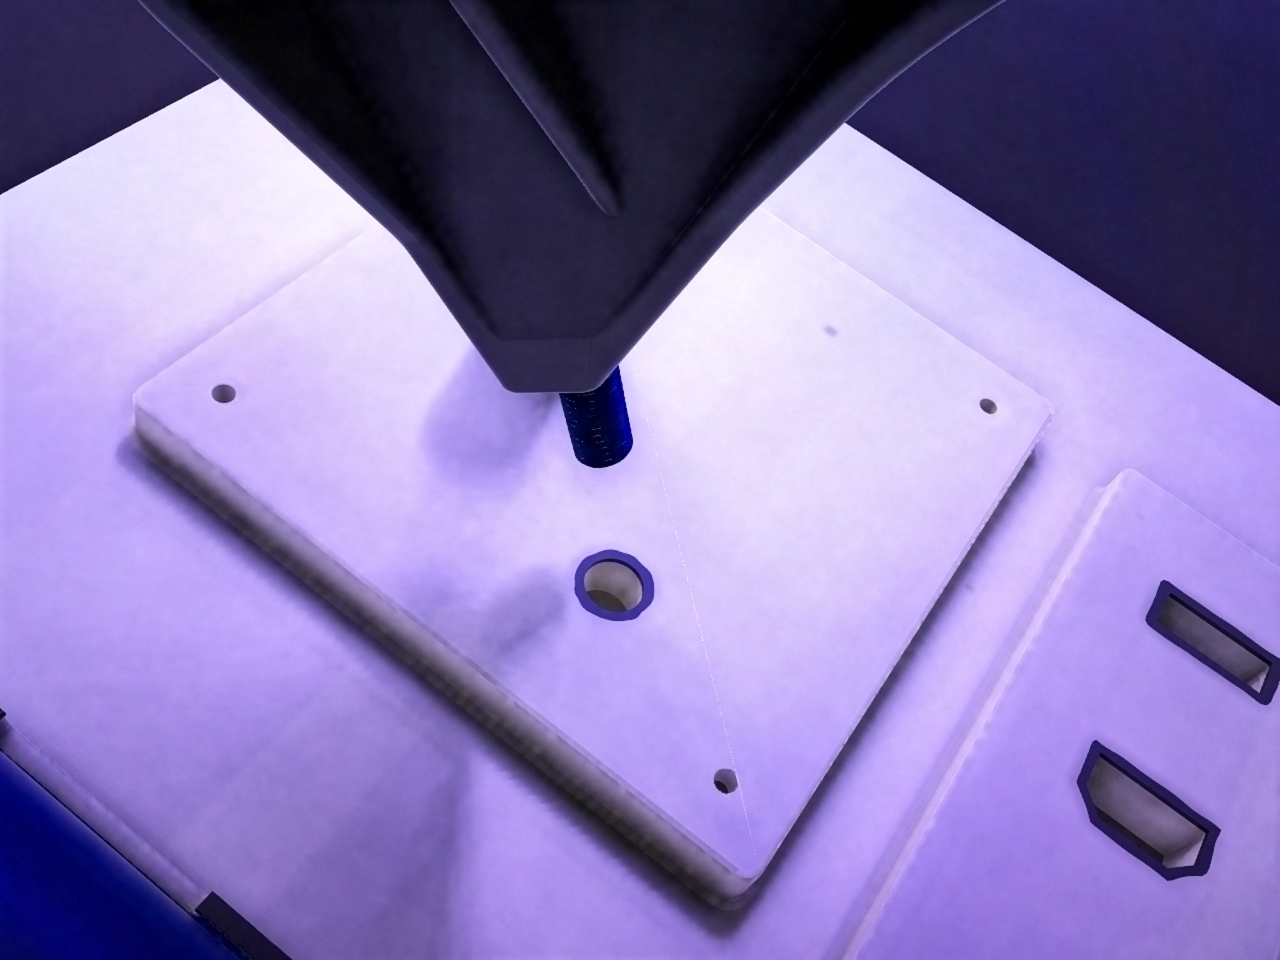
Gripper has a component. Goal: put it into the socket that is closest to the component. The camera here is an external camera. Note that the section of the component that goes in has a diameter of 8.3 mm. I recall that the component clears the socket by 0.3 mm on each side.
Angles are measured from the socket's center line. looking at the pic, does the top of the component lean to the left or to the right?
left
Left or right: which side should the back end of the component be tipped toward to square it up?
Right
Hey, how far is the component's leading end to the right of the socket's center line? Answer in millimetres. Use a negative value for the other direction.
-8.9
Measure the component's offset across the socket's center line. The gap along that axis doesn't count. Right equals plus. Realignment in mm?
8.9 mm
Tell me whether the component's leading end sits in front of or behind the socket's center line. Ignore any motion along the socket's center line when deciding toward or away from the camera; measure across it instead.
Behind
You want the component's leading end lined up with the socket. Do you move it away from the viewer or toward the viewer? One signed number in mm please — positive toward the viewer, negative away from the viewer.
7.5
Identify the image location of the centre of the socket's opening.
(614, 584)
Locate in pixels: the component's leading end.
(603, 446)
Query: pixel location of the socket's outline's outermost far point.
(623, 561)
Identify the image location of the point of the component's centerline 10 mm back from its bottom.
(592, 395)
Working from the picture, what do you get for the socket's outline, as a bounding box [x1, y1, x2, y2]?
[583, 558, 643, 611]
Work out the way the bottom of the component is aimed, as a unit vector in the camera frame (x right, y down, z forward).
[0.12, 0.64, 0.76]
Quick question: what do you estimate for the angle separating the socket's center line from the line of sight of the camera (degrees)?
33.1
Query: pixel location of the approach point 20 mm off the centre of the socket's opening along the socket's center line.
(649, 509)
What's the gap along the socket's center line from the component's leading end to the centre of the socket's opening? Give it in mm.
18.9 mm
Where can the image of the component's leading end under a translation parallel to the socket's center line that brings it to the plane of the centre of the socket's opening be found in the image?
(574, 521)
